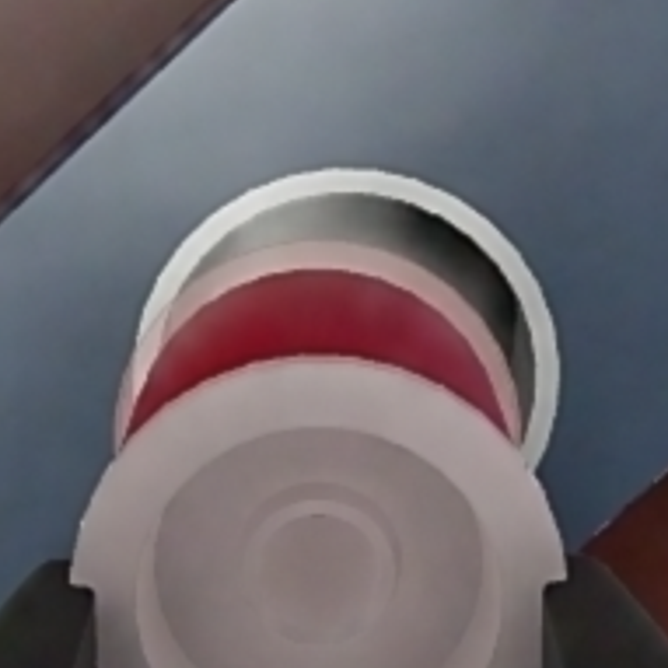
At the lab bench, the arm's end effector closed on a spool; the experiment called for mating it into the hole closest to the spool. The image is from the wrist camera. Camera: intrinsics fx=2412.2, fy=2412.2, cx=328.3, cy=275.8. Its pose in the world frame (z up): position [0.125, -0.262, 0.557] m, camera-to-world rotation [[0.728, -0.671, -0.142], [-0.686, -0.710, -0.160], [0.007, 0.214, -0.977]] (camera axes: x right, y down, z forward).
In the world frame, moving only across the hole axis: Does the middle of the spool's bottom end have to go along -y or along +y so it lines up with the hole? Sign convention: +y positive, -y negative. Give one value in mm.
-4

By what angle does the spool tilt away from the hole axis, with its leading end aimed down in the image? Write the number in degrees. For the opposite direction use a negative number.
0

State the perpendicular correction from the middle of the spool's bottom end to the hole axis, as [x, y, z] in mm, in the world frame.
[-0.9, -3.9, 0.0]

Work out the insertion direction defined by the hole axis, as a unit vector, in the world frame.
[0.00, 0.00, -1.00]

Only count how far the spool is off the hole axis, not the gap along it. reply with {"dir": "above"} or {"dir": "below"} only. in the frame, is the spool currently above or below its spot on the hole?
{"dir": "above"}

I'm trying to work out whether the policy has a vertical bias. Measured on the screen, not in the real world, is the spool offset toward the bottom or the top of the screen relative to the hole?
Top

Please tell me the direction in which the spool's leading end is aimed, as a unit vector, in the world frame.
[0.00, 0.00, -1.00]
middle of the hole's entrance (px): (346, 379)
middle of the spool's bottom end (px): (317, 433)
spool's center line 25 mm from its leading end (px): (318, 585)
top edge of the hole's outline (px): (346, 191)
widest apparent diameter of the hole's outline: 381 px
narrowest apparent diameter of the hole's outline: 366 px
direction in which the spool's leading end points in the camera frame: [-0.01, -0.22, 0.98]
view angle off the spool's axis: 16°
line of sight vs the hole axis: 15°

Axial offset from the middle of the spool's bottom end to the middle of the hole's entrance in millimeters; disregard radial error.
Can't tell exactly when looking along the axis: roughly 12 to 29 mm. A look from the side would help.
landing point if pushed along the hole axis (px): (316, 328)
